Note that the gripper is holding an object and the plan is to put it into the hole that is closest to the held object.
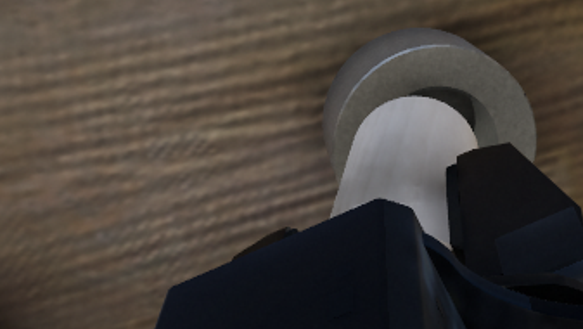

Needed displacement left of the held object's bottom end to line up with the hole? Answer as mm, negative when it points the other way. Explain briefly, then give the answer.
Leading end at [415, 159], hole at [436, 148]
Gap along the axis ≈ 17.0 mm
Pushed straight in, it lands at [403, 140]
Its miss has a component of 33.8 px left
Scale that way ≈ 3.93 px/mm
Offset = 33.8 / 3.93 = 8.6 mm
Answer: -8.6
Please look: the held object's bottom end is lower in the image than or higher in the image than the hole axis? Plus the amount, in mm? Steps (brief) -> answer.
Leading end at [415, 159], hole at [436, 148]
Gap along the axis ≈ 17.0 mm
Pushed straight in, it lands at [403, 140]
Its miss has a component of 9.4 px toward the top of the picture
Scale that way ≈ 3.86 px/mm
Offset = 9.4 / 3.86 = 2.4 mm
Answer: Higher, 2.4 mm
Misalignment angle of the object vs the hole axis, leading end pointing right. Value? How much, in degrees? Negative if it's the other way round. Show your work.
Leading end at [415, 159]
30 mm back along its center line: [412, 198]
If it were straight, that would be at [440, 198]
The difference has a component of 27.3 px left
At about 4.81 px/mm, that's 27.3 / 4.81 = 5.7 mm
Its tail end leans asin(5.7 / 30) = 11° that way, so its leading end points right
Answer: 11
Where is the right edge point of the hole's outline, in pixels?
[498, 145]
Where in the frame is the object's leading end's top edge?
[414, 96]
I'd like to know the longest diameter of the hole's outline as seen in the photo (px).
127 px
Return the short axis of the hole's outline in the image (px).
119 px
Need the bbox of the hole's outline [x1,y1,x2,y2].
[374, 86, 498, 208]
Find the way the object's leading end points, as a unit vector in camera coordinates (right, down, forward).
[0.01, -0.23, 0.97]
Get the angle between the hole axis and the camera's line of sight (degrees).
19°
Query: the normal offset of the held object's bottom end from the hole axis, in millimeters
8.9 mm
